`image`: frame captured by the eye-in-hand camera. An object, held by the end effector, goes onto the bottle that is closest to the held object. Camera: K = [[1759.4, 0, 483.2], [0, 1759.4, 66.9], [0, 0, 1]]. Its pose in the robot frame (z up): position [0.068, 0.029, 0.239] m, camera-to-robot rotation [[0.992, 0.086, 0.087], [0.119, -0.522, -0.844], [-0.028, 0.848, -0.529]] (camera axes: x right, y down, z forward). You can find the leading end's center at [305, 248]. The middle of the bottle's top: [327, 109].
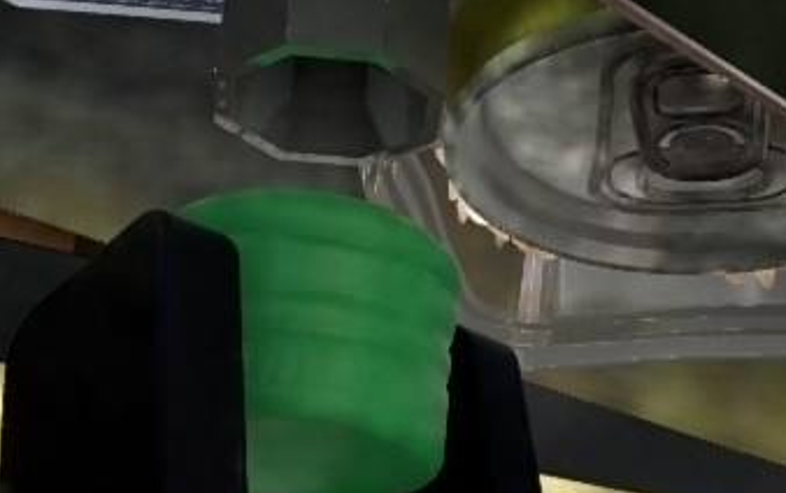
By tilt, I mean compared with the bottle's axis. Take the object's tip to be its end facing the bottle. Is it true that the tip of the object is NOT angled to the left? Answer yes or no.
yes
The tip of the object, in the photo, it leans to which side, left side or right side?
right
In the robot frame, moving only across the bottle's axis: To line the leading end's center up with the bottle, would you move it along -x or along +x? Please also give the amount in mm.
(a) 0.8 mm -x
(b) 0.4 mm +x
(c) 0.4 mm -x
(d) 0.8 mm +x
d
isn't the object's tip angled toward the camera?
yes
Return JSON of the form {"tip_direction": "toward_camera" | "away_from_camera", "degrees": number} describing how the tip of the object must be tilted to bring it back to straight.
{"tip_direction": "away_from_camera", "degrees": 2}
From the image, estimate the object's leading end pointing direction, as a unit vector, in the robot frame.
[0.03, 0.04, -1.00]
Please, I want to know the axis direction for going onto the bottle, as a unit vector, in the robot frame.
[0.00, 0.00, -1.00]
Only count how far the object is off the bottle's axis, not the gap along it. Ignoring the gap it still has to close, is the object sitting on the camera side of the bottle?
No
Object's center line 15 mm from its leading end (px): [283, 424]
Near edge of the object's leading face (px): [311, 181]
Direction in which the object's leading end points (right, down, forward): [0.07, -0.87, 0.50]
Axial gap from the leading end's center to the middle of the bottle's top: 12.1 mm
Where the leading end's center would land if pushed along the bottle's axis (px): [317, 121]
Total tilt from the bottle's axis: 3 deg
